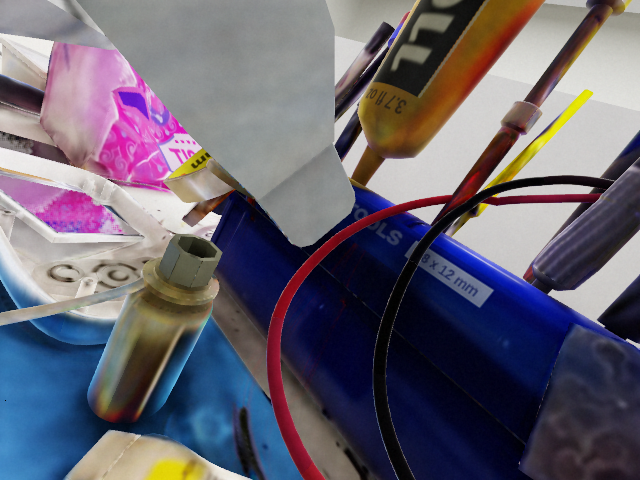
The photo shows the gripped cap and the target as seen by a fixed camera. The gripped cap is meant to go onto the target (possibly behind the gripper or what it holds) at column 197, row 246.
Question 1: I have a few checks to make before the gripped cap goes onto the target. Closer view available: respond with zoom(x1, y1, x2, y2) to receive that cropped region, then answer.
zoom(90, 120, 290, 320)
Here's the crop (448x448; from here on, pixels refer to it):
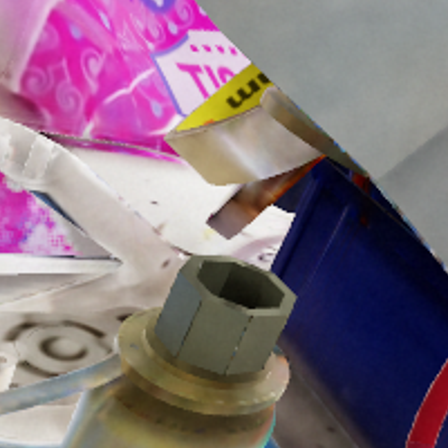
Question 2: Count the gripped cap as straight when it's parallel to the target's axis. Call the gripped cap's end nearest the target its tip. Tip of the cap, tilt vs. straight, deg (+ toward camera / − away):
2°
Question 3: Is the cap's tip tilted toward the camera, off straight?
Yes.
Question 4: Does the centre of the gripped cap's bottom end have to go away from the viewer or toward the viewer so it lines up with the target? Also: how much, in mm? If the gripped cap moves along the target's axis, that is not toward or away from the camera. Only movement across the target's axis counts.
1.2 mm toward
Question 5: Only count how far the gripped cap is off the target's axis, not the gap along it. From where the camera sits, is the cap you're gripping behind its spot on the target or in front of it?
Behind
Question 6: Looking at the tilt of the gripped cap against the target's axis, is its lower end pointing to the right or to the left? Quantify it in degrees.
4° left
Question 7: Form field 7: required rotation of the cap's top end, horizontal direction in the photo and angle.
Left, 4°
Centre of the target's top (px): (241, 284)
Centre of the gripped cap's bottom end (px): (342, 147)
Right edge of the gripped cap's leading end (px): (416, 190)
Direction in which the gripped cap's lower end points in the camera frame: [-0.55, 0.82, 0.18]
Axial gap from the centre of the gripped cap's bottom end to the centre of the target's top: 20.1 mm
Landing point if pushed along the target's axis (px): (273, 291)
